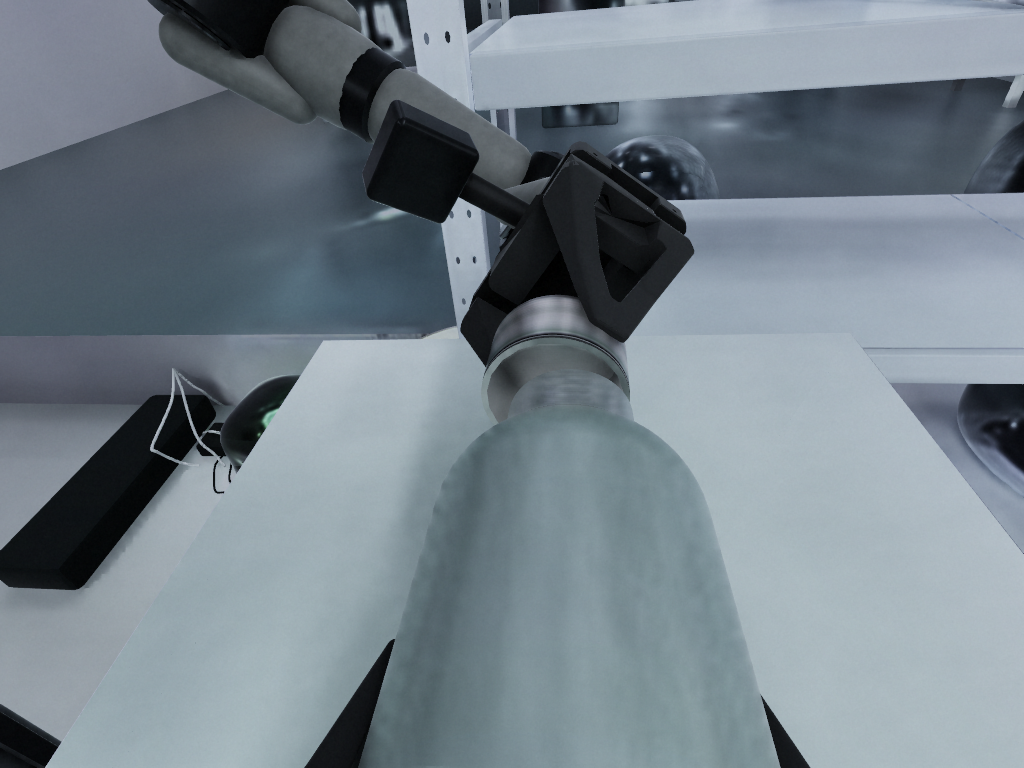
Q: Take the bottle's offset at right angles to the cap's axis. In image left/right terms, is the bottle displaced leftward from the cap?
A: No
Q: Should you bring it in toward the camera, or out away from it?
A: In toward the camera
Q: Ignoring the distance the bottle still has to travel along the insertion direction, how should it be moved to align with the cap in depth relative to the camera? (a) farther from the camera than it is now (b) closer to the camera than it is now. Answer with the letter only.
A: b
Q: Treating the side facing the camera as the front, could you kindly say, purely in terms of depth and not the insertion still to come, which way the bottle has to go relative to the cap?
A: Toward the front
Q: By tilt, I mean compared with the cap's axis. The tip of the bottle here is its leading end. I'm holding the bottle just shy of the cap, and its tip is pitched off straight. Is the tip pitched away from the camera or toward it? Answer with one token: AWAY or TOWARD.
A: AWAY
